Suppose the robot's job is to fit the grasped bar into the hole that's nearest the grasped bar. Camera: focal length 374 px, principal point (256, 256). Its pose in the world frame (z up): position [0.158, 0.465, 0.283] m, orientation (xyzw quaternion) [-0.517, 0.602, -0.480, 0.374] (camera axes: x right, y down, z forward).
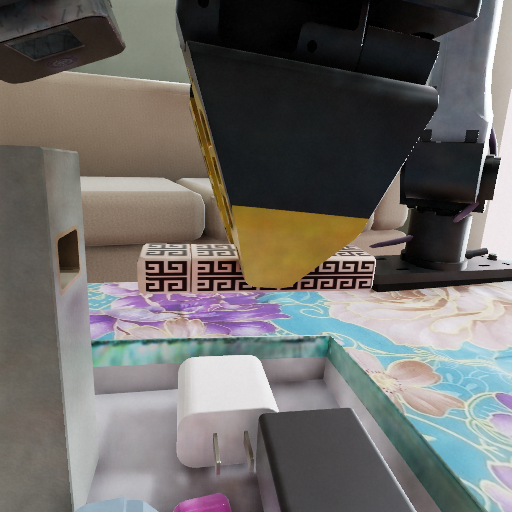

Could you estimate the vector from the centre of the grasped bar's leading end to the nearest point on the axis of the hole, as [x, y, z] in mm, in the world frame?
[-0.7, 0.0, 3.8]
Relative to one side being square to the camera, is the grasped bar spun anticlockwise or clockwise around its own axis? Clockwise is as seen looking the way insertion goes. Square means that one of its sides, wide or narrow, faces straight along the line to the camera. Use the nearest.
anticlockwise
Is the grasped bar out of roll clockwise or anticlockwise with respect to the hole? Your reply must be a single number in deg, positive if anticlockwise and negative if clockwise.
3
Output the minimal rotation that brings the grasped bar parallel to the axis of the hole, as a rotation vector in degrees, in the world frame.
[0, 0, 0]
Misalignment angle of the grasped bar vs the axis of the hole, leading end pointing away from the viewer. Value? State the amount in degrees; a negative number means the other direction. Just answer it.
0
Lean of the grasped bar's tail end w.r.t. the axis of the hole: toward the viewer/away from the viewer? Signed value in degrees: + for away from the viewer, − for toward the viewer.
0
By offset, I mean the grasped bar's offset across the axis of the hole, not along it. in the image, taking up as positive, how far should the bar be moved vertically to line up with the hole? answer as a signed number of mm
+3.4 mm
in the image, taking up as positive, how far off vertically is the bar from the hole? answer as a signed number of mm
-3.4 mm
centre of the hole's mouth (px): (69, 257)
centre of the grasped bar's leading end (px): (140, 267)
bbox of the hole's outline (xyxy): [57, 228, 80, 291]
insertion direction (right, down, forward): [-0.98, 0.01, -0.19]
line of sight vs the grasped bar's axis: 84°
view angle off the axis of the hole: 75°
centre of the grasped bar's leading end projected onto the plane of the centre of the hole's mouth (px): (71, 268)
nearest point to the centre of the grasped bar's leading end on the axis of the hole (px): (139, 257)
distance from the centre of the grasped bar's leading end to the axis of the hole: 3.8 mm
